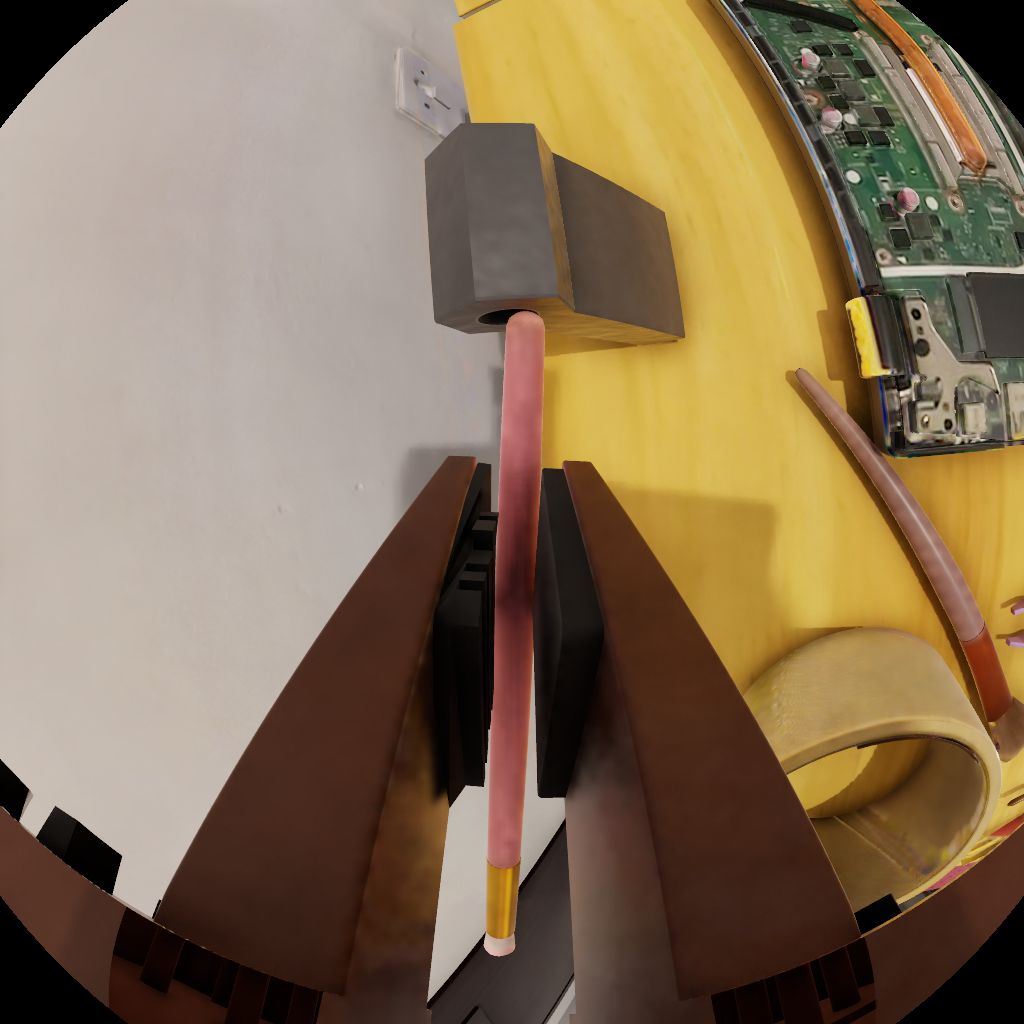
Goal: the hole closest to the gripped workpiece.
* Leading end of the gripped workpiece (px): [526, 314]
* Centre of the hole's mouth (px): [507, 317]
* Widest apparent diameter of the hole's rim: 60 px
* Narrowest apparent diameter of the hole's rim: 15 px
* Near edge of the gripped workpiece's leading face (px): [526, 307]
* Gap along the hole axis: 1.4 mm
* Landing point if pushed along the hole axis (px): [525, 306]
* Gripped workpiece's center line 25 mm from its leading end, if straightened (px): [539, 451]

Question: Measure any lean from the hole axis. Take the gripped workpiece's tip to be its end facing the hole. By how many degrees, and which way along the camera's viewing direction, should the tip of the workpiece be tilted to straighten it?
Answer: 9° toward the camera

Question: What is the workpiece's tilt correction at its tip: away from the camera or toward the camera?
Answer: The tip needs 9° toward the camera.

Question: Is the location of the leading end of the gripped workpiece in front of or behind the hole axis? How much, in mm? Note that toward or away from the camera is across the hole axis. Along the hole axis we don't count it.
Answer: 6.2 mm in front

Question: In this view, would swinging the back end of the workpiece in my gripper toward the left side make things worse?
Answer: Yes

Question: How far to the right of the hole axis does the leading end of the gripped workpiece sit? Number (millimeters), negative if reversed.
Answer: 3.4

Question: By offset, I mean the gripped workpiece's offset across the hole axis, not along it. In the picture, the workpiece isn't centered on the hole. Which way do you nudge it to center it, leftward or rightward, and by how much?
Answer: Leftward, 3.4 mm
